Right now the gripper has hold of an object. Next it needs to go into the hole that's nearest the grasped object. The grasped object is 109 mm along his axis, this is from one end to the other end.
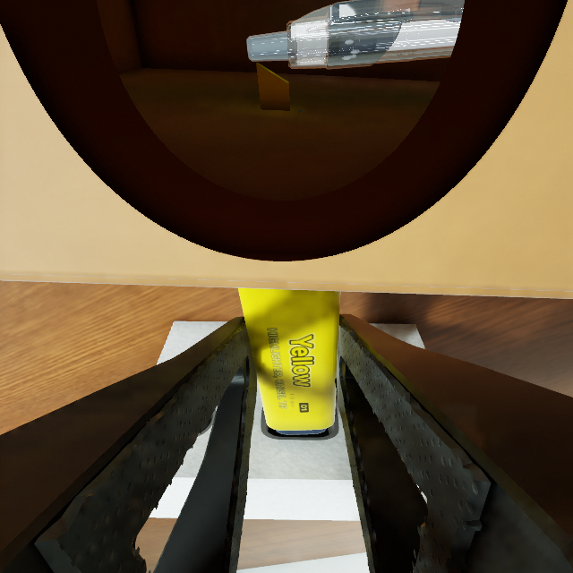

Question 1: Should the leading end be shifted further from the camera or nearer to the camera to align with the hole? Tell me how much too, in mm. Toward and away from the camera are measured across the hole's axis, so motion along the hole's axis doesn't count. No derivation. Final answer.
3.0 mm further

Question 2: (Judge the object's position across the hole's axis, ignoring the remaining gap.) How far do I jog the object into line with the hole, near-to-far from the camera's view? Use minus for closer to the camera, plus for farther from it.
+3.0 mm

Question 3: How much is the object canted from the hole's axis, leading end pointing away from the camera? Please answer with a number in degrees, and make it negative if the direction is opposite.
-0.1

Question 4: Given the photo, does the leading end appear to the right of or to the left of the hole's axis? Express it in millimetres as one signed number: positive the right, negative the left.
0.6

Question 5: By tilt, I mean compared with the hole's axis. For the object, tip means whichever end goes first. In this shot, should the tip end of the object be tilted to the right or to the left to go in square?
It should be tilted to the left.

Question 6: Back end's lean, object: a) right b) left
b
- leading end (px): (300, 423)
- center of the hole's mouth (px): (299, 417)
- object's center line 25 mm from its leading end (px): (297, 382)
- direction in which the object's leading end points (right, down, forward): [0.07, 0.78, 0.62]
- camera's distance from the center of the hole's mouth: 13.1 cm
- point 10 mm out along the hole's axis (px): (300, 403)
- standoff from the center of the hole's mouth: 1.7 mm
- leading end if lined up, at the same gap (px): (299, 415)
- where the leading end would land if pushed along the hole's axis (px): (300, 425)
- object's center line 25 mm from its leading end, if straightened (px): (303, 383)
